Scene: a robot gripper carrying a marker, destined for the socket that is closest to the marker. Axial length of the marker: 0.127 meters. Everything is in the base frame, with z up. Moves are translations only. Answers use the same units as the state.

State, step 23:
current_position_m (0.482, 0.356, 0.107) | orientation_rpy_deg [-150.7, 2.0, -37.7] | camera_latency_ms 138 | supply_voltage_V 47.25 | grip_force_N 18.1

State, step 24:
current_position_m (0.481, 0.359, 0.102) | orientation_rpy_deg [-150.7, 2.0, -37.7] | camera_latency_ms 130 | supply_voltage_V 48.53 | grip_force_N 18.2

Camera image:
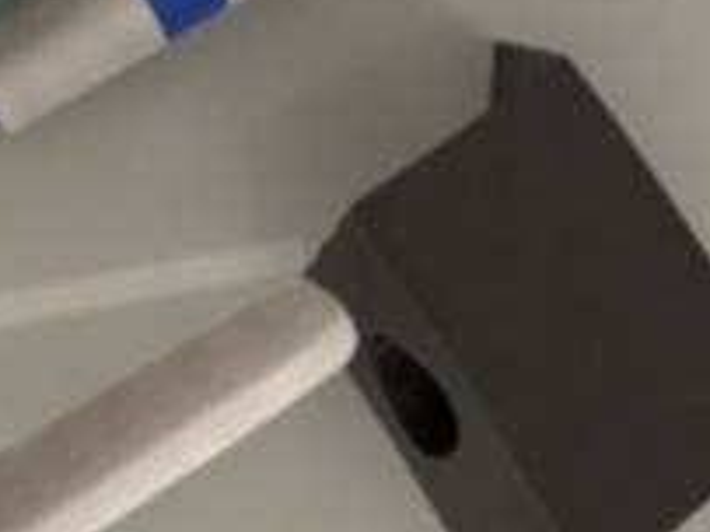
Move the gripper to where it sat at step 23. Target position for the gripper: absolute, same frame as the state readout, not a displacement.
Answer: (0.482, 0.356, 0.107)
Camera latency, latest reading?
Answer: 130 ms
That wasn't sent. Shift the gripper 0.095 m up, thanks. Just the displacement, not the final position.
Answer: (0.000, 0.000, 0.095)
